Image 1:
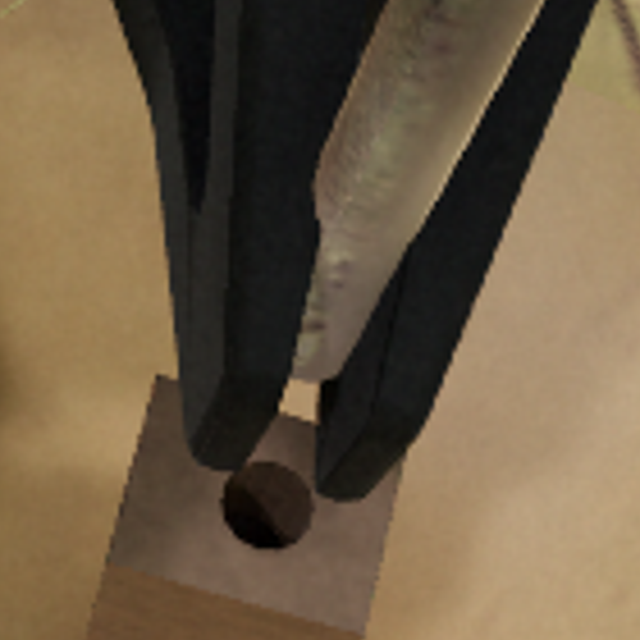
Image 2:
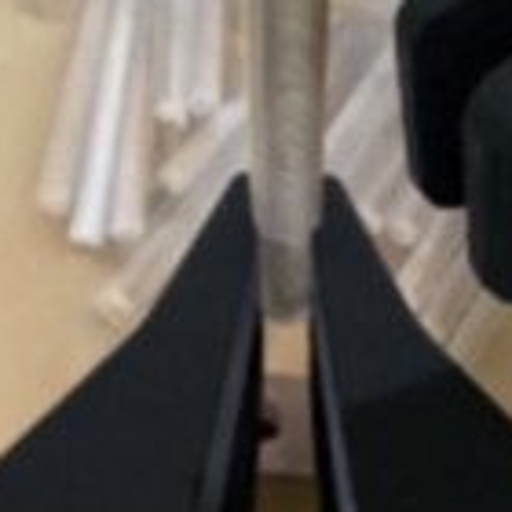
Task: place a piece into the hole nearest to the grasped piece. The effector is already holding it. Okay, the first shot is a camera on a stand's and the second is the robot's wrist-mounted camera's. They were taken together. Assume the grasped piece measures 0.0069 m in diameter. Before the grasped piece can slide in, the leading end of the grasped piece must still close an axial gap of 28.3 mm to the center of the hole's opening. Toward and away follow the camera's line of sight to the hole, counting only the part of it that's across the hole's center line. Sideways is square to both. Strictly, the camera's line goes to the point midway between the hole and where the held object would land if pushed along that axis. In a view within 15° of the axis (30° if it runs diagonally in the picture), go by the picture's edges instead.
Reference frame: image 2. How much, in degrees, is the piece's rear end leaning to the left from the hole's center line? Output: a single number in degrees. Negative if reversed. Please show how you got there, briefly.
Leading end at (287, 301)
30 mm back along its center line: (286, 130)
If it were straight, that would be at (305, 93)
The difference has a component of 16.0 px to the left
At about 11.06 px/mm, that's 16.0 / 11.06 = 1.4 mm
Its rear end leans asin(1.4 / 30) = 3° that way, so its leading end points to the right
Final answer: 3

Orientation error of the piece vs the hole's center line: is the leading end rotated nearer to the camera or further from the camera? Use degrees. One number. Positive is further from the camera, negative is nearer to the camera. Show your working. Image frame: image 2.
If it were straight, the piece would be seen about 40° from end-on
It's seen about 30° from end-on
Its rear end leans 40 - 30 = 10° nearer to the camera, so its leading end points further from the camera
Final answer: 10

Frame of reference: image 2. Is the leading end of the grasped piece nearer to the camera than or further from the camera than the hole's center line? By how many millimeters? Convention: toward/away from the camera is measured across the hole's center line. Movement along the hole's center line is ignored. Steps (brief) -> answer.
Image 2: leading end at (287, 301), hole at (256, 419)
Image 1: leading end at (300, 339), hole at (267, 505)
Let g be the gap along the axis, d the offset away from image 2's camera, and s the offset to the right in image 2
s ≈ 2.8 mm
In image 2 it looks 13.8 mm out along the axis: 0.54 g + 0.84 d - 0.02 s = 13.8
In image 1 it looks 10.6 mm out along the axis: 0.34 g - 0.91 d - 0.25 s = 10.6
Solving: g = 28.4 mm, d = -1.8 mm
Final answer: Nearer, 1.8 mm

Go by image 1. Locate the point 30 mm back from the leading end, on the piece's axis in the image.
(447, 35)

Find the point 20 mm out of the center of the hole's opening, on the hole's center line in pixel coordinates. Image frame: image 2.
(261, 331)

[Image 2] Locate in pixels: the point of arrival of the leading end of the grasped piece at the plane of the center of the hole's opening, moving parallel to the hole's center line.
(276, 432)

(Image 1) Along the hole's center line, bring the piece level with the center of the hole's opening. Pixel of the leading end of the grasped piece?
(238, 474)

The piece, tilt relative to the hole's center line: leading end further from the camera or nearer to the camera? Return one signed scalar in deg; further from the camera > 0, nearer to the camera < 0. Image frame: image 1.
-10

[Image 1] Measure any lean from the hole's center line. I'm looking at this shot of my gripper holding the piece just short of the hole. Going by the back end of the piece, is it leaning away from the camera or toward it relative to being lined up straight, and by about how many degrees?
Away from the camera, 10°
